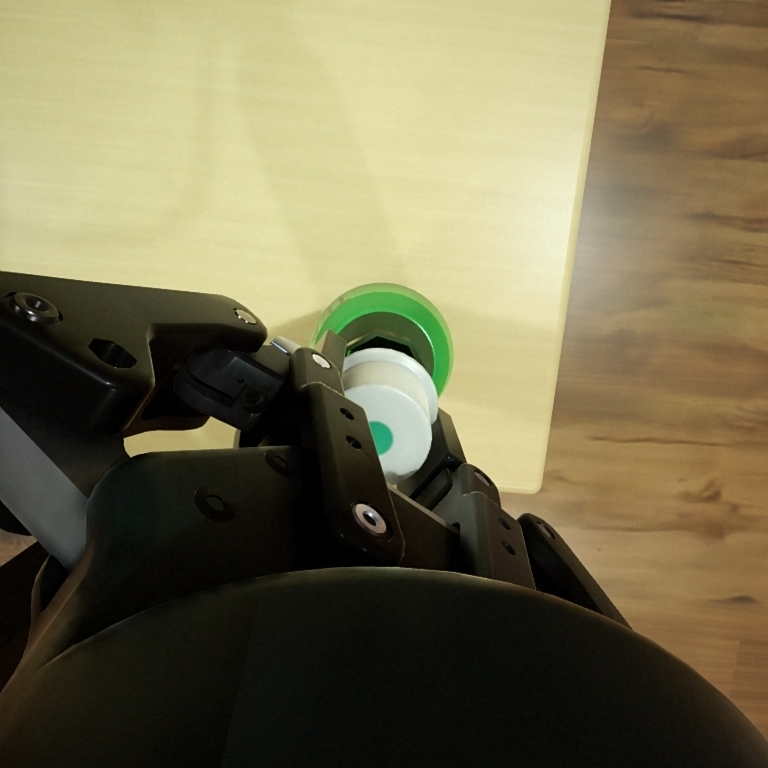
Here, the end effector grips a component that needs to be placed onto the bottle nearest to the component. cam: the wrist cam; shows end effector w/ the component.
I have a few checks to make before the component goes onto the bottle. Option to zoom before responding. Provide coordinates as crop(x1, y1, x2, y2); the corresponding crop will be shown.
crop(220, 290, 490, 560)
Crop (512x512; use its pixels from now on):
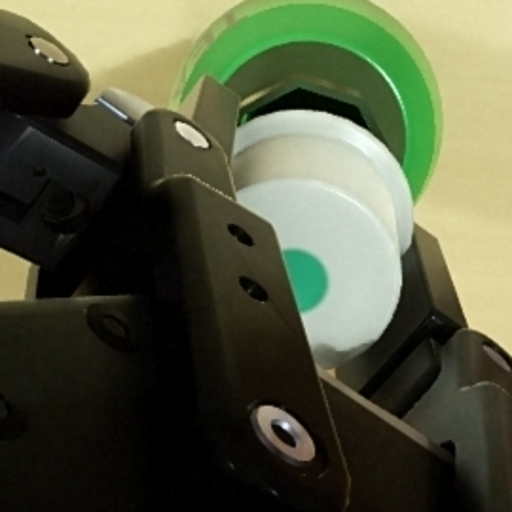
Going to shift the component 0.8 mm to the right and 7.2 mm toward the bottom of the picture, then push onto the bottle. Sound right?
Not yet. That move goes the wrong way. Tilt the component's back end 2° to the right and 11° toward the top of the picture, pivoting on its leading end. Shift the component 0.8 mm to the right and 7.2 mm toward the top of the picture. Then guide it straight on.
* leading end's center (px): (300, 217)
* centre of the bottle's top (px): (305, 168)
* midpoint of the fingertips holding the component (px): (287, 203)
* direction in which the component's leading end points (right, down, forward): [0.04, -0.34, 0.94]
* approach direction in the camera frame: [0.00, -0.15, 0.99]
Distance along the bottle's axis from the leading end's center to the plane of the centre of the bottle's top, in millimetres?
Can't tell exactly when looking along the axis: roughly 0 to 17 mm. A look from the side would settle it.
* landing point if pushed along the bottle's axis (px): (300, 211)
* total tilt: 11°
